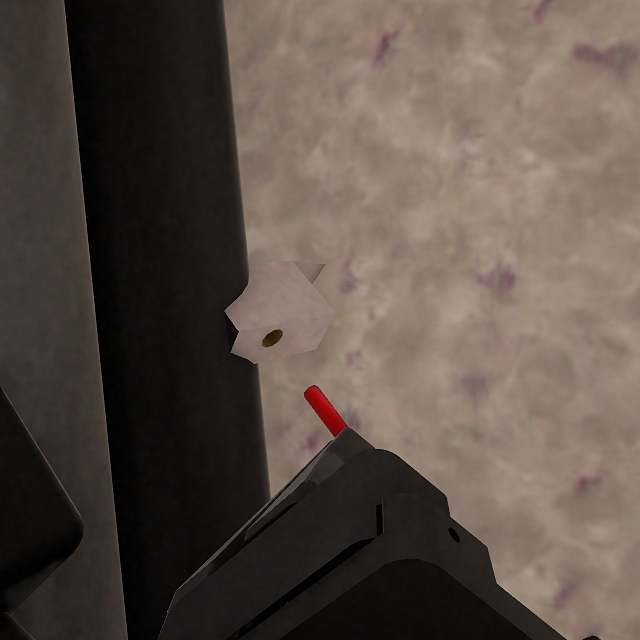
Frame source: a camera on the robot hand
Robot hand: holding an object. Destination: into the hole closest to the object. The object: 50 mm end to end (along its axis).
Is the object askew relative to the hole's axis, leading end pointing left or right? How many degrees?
0°

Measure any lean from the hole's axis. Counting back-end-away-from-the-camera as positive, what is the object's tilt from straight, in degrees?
19 degrees

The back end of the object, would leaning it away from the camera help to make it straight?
No

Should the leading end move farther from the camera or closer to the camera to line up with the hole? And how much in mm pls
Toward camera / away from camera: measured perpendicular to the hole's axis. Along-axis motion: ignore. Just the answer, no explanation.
3 mm closer
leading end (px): [308, 387]
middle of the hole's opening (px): [272, 338]
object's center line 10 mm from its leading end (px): [325, 410]
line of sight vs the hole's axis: 59°
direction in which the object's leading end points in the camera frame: [-0.60, -0.78, 0.17]
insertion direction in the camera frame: [-0.56, -0.68, 0.48]
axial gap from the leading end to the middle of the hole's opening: 24 mm
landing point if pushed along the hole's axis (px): [274, 341]
